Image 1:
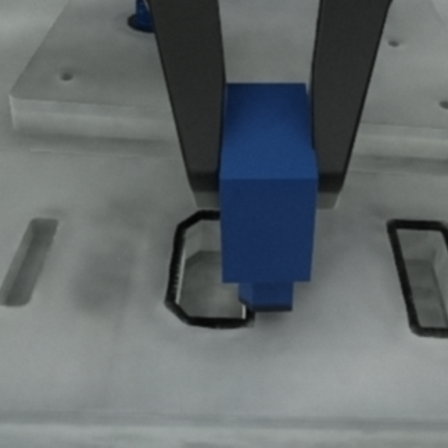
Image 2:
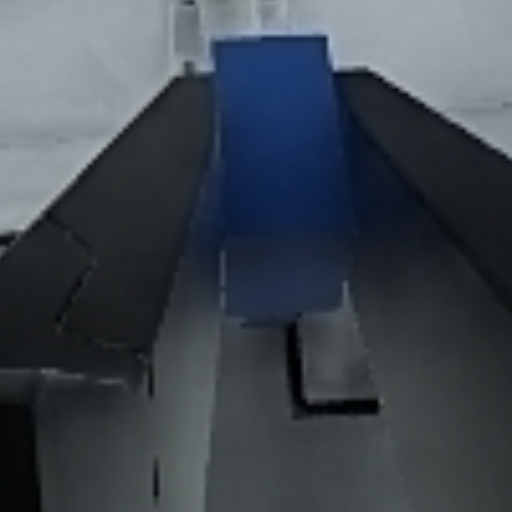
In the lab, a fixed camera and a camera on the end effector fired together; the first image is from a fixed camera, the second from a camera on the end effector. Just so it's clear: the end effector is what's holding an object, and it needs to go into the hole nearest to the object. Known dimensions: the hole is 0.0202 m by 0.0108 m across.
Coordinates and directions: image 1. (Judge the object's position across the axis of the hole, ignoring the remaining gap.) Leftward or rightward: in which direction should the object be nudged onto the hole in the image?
Leftward

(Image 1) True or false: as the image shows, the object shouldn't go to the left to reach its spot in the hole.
False

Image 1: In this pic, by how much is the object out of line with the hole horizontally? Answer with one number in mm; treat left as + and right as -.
-8.0 mm

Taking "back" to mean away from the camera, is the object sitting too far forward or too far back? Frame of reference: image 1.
too far forward

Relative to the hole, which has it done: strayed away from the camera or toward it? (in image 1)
toward

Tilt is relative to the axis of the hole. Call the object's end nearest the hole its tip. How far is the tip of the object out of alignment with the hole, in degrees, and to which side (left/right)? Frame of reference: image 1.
5 degrees, right

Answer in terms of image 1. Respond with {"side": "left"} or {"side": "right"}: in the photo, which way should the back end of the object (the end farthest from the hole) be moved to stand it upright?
{"side": "right"}
